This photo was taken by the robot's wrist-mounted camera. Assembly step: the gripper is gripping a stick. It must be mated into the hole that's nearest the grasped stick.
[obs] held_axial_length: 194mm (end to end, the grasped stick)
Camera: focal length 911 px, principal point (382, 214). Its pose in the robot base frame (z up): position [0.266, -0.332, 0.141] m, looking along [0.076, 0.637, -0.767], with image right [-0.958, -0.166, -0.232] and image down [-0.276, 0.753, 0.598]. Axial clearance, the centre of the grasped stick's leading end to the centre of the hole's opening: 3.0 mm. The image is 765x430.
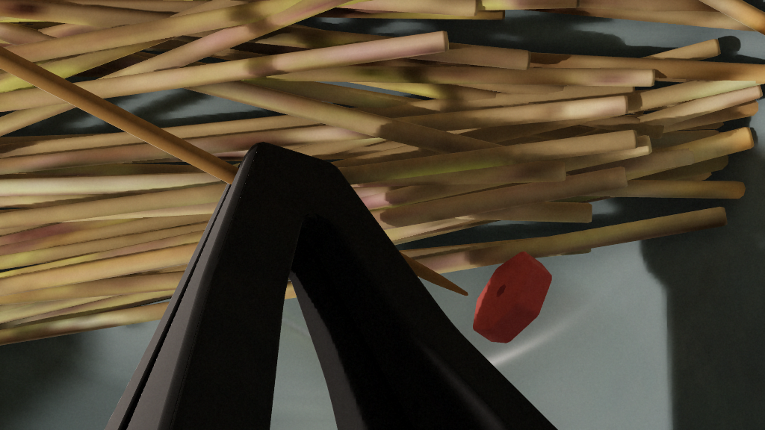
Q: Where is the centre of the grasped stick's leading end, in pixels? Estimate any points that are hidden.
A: (468, 295)

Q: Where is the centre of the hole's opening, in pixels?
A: (501, 290)

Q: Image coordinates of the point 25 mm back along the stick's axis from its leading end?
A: (335, 227)

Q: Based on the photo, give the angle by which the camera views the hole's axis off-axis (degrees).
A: 68

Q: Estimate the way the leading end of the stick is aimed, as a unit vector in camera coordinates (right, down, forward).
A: [0.83, 0.44, 0.34]

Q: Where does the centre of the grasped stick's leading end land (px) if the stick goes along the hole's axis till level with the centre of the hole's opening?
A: (482, 304)

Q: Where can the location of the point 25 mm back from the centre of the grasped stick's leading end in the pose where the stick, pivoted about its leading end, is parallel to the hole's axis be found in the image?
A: (341, 209)

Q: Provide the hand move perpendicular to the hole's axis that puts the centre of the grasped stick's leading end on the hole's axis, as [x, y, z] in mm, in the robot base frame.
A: [-2.0, -4.1, 0.0]

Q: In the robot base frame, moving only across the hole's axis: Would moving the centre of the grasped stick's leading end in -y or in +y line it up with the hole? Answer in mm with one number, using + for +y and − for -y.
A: -4

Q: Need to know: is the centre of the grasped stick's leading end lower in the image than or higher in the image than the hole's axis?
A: lower

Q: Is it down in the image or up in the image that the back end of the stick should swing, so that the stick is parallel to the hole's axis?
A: up

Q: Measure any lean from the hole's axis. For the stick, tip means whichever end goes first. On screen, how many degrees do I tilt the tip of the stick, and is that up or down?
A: 6°, down

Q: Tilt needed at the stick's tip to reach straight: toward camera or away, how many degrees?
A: Toward, 6°

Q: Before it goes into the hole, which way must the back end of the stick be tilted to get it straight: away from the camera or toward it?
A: The back end must be tilted 6° away from the camera.

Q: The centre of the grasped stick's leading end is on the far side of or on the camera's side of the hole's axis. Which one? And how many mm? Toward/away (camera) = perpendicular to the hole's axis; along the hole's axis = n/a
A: 3 mm to the far side

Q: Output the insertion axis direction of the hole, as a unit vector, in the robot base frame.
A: [-0.90, 0.43, -0.04]
